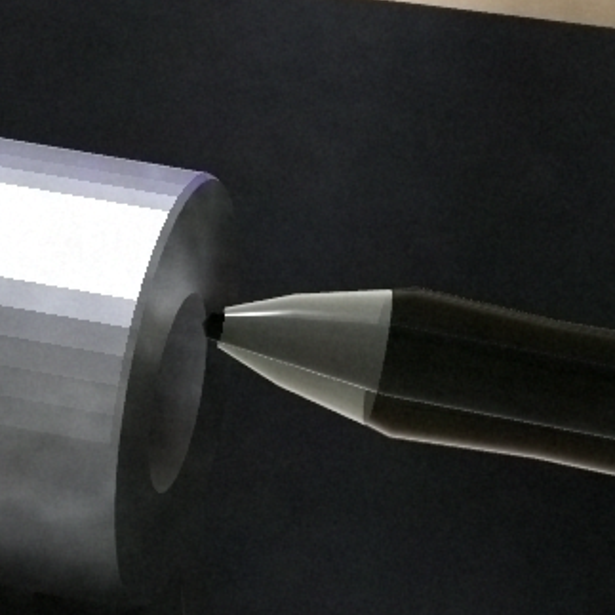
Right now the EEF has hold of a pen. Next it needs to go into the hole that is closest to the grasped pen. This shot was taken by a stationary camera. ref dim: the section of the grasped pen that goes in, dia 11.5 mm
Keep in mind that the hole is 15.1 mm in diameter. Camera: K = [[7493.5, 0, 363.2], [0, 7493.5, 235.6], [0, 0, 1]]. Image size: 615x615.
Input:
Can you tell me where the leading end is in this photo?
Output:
[201, 324]
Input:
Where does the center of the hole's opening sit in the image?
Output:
[178, 392]
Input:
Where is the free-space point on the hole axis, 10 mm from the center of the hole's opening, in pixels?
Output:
[306, 415]
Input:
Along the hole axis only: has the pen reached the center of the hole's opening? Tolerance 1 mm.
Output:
Yes
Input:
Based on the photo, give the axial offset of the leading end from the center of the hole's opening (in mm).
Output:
0.3
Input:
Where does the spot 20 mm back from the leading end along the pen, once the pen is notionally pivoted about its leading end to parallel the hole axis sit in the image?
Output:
[458, 369]
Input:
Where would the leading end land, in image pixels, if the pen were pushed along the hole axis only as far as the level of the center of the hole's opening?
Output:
[198, 324]
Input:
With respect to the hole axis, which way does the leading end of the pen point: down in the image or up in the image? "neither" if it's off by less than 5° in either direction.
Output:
neither
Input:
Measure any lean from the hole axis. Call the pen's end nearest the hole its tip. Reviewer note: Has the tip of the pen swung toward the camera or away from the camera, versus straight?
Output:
The tip has swung 17° toward the camera.
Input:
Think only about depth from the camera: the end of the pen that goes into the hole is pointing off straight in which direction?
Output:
Toward the camera
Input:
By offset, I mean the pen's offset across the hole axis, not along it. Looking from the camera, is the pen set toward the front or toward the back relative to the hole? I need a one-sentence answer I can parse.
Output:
It is set toward the back.
